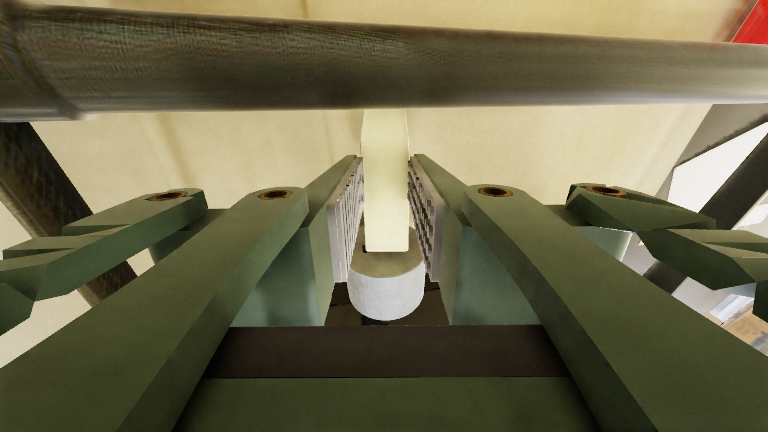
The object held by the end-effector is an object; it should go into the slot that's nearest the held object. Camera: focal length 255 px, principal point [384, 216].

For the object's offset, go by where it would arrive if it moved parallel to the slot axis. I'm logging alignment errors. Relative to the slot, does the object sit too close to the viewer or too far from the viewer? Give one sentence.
It sits too close to the viewer.
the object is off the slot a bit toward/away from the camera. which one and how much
toward, 8.3 mm
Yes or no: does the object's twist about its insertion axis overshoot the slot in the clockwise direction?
Yes
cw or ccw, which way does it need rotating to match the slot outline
ccw
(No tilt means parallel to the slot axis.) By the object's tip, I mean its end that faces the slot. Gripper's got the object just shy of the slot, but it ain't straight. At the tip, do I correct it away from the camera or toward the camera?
Away
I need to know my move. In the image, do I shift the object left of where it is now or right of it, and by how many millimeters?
Left of it, 1.4 mm
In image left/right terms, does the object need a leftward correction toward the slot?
Yes
